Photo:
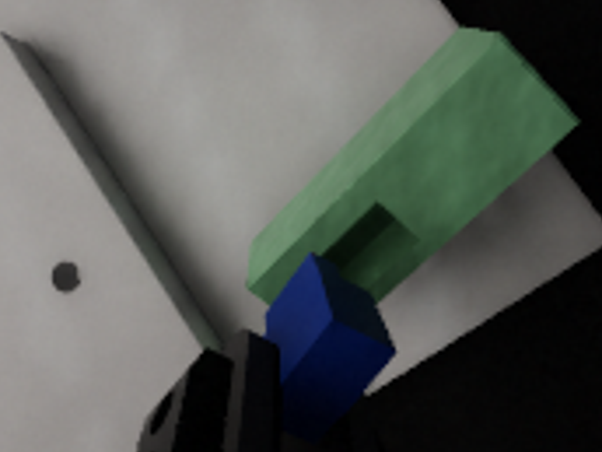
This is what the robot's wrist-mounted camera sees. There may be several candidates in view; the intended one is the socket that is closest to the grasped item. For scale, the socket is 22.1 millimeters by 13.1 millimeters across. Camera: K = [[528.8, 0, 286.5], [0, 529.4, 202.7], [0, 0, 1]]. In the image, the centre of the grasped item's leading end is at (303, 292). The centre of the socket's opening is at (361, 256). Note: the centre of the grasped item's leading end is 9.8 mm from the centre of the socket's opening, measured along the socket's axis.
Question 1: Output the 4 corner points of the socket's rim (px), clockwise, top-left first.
(303, 272), (377, 201), (420, 239), (346, 307)
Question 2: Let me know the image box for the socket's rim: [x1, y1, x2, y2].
[303, 201, 420, 307]
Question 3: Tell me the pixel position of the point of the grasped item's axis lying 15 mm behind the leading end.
(314, 339)
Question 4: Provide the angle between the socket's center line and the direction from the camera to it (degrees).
28.4
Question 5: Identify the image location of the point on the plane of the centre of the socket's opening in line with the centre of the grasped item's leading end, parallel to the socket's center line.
(301, 268)
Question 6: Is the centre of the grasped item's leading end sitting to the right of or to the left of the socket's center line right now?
left
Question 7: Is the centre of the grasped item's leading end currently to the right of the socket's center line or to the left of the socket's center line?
left
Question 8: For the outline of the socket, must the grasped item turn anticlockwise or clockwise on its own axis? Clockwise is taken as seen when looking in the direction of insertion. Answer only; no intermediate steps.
clockwise
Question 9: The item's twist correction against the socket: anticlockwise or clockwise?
The twist correction is clockwise.
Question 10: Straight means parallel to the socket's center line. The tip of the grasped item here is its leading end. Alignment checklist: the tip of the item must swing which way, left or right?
right
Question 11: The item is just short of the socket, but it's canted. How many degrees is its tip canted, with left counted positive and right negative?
+3.9°
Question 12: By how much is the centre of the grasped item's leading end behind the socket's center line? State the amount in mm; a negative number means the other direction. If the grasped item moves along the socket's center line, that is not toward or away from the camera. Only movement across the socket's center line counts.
0.0
